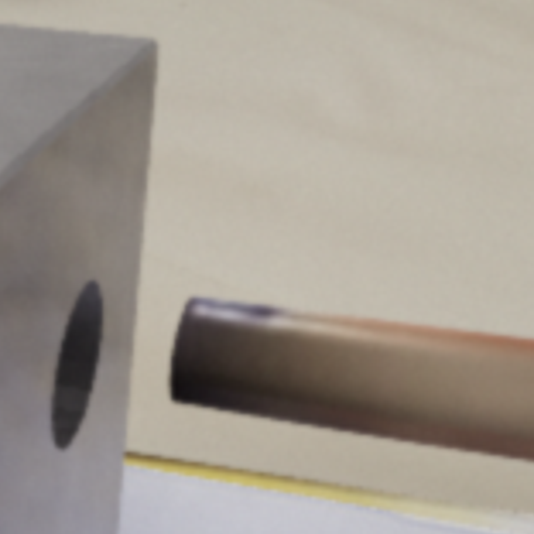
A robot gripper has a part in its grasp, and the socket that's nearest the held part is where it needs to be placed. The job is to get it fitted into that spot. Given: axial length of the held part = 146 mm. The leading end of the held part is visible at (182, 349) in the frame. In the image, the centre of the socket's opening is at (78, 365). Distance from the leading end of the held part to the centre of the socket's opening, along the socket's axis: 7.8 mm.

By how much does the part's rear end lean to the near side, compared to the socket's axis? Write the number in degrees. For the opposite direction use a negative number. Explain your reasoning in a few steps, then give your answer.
If it were straight, the part would be seen about 82° from end-on
It's seen about 80° from end-on
Its rear end leans 82 - 80 = 2° to the near side, so its leading end points to the far side
Answer: 2
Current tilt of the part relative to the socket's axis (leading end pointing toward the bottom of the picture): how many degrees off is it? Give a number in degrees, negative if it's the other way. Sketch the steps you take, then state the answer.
Leading end at (182, 349)
20 mm back along its center line: (433, 384)
If it were straight, that would be at (432, 389)
The difference has a component of 4.3 px toward the top of the picture
At about 12.95 px/mm, that's 4.3 / 12.95 = 0.3 mm
Its rear end leans asin(0.3 / 20) = 1° that way, so its leading end points toward the bottom of the picture
Answer: 1
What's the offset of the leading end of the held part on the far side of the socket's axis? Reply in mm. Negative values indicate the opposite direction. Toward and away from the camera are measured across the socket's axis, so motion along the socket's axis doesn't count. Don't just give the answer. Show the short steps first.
Leading end at (182, 349), socket at (78, 365)
Gap along the axis ≈ 7.8 mm
Pushed straight in, it lands at (91, 334)
Its miss has a component of 7.6 px to the far side
Scale that way ≈ 2.66 px/mm
Offset = 7.6 / 2.66 = 2.9 mm
Answer: 2.9
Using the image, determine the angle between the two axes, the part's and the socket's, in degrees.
2°
